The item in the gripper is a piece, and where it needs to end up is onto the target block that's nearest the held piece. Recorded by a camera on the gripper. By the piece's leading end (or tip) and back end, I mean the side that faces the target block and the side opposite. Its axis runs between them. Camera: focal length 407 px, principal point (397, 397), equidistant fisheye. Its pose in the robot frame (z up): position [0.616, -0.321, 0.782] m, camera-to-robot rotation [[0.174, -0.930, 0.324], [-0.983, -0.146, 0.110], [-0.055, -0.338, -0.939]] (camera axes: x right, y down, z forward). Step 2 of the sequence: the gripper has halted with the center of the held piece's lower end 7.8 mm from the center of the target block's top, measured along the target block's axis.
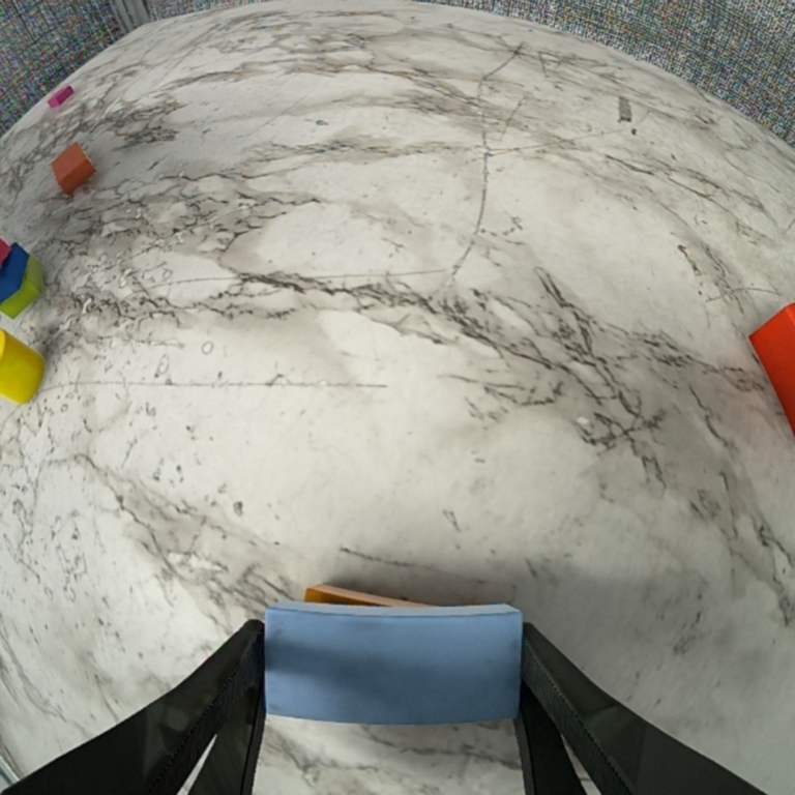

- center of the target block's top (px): (395, 654)
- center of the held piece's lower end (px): (392, 657)
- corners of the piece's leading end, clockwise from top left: (280, 599), (507, 603), (503, 699), (280, 695)
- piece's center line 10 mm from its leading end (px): (393, 668)
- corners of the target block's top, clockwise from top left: (305, 586), (506, 620), (487, 711), (289, 675)
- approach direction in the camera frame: [0.05, 0.34, 0.94]
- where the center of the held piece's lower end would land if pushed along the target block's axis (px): (394, 649)
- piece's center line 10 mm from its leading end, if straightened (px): (390, 668)
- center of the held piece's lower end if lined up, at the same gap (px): (394, 662)
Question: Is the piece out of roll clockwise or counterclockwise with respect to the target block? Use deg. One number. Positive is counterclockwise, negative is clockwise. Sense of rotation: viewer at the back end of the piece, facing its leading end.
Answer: +9
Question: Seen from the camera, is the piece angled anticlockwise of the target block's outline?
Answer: Yes
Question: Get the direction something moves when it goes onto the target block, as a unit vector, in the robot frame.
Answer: [0.00, 0.00, -1.00]
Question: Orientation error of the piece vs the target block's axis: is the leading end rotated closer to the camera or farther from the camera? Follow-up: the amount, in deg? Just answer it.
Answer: farther, 1 degree
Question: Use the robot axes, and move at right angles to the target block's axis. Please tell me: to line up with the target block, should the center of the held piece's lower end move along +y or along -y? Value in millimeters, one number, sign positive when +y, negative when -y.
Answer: -1
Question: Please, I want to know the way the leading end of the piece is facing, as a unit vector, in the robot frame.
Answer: [-0.02, 0.06, -1.00]
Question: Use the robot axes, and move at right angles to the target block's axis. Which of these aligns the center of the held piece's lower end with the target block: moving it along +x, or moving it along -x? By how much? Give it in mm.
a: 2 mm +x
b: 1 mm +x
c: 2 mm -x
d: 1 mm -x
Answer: c
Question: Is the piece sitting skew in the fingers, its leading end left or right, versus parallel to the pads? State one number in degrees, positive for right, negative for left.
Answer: 0
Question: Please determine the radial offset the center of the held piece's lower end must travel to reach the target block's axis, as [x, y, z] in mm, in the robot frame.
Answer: [-1.6, -0.6, 0.0]
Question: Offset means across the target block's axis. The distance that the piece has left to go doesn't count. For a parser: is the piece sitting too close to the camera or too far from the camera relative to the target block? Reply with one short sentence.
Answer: It is too close to the camera.
